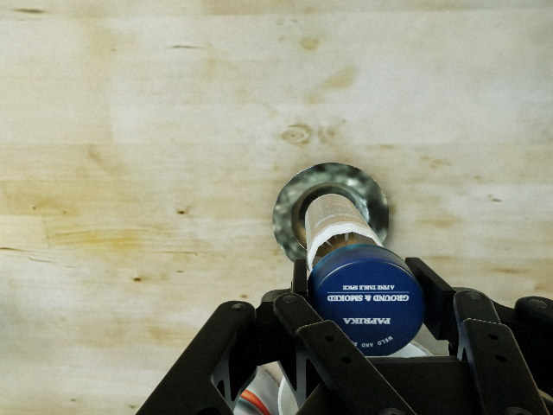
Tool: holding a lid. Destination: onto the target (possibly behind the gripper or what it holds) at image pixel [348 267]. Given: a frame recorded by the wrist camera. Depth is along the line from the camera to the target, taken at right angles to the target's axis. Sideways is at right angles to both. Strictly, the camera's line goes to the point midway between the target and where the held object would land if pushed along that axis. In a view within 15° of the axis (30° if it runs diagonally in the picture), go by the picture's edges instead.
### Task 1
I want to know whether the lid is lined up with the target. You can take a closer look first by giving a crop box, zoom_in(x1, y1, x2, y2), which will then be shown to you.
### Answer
zoom_in(230, 190, 400, 360)
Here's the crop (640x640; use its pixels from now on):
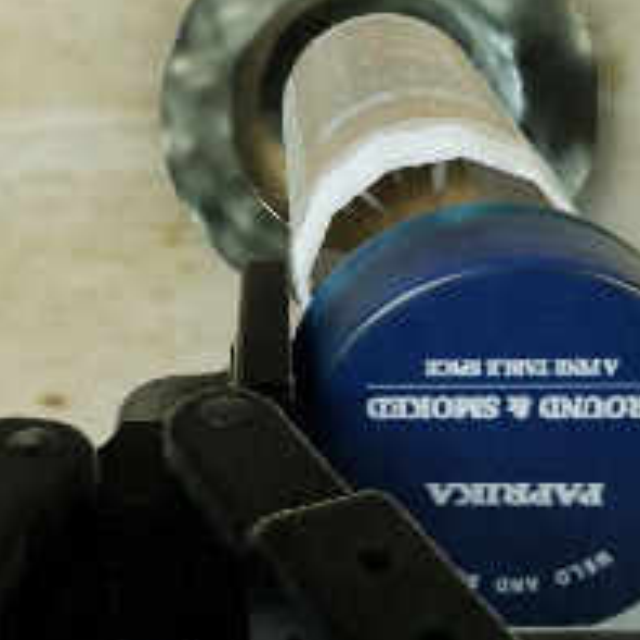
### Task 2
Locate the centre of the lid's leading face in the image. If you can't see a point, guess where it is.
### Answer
(487, 388)
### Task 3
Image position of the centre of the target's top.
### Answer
(447, 290)
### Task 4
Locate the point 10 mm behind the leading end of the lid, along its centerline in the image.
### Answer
(504, 433)
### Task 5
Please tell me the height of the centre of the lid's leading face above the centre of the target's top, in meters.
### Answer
0.0311
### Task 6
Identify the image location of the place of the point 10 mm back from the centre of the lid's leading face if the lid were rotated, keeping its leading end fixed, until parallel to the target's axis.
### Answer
(503, 430)
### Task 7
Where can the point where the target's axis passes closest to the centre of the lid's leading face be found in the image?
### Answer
(487, 392)
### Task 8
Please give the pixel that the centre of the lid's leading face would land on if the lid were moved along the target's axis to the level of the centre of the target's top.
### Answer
(447, 288)
